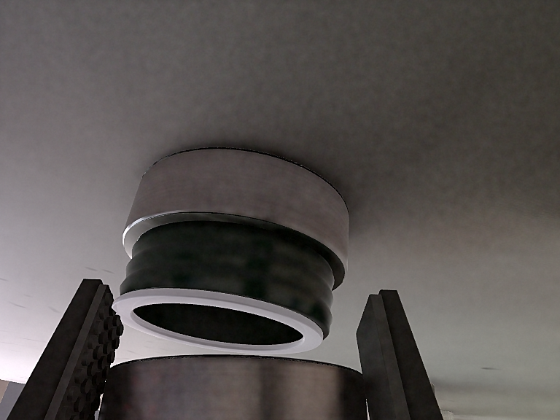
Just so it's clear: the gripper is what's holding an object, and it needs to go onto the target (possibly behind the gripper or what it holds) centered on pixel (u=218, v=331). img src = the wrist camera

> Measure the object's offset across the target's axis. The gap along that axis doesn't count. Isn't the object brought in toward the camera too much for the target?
No
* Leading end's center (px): (238, 377)
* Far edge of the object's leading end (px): (233, 391)
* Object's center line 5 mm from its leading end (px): (237, 397)
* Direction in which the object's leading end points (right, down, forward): [0.01, -0.86, 0.50]
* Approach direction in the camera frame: [0.11, -0.86, 0.50]
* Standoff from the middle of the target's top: 1.1 cm
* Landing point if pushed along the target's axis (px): (245, 337)
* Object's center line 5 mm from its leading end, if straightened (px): (236, 397)
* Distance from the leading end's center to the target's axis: 0.8 cm
